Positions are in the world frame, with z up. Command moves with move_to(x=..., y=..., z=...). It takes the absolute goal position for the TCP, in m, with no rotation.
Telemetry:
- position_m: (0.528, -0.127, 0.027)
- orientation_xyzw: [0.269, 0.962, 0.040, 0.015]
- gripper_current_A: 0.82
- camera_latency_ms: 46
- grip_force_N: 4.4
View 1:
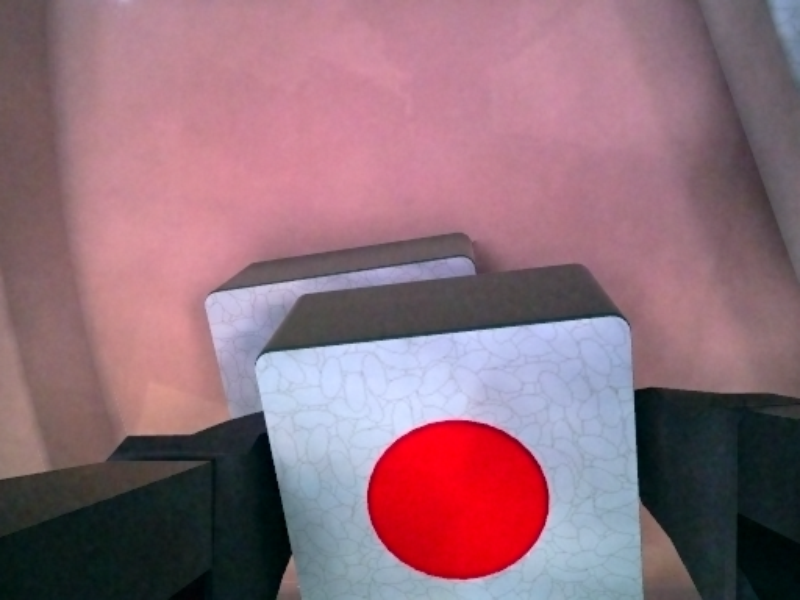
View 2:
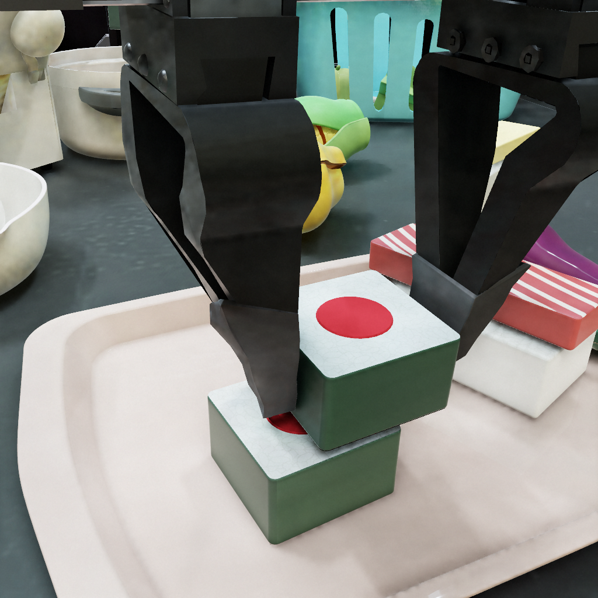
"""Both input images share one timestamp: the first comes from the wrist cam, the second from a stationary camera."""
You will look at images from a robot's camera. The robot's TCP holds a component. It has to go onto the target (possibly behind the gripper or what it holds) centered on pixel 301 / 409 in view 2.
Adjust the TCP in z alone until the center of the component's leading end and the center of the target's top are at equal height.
move_to(x=0.528, y=-0.127, z=0.024)
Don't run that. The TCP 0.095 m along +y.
move_to(x=0.528, y=-0.032, z=0.027)
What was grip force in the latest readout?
4.4 N
